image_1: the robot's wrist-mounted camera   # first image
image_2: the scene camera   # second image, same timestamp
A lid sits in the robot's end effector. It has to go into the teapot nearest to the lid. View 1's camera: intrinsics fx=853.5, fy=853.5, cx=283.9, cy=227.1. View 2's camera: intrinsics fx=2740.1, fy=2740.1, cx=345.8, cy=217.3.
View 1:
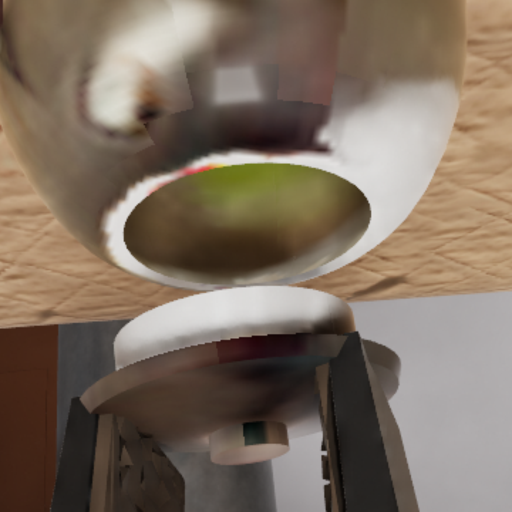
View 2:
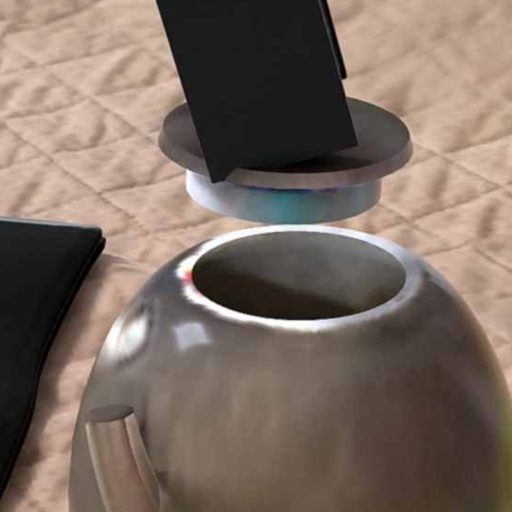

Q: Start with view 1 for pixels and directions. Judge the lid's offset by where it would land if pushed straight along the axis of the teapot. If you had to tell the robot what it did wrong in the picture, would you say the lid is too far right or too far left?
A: I'd say it's too far left.
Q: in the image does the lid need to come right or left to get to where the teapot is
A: right
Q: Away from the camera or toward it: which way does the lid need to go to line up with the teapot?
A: away
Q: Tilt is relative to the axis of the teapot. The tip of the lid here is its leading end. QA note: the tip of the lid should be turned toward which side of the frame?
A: Right
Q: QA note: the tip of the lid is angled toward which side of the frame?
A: Left
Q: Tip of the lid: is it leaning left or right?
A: Left.
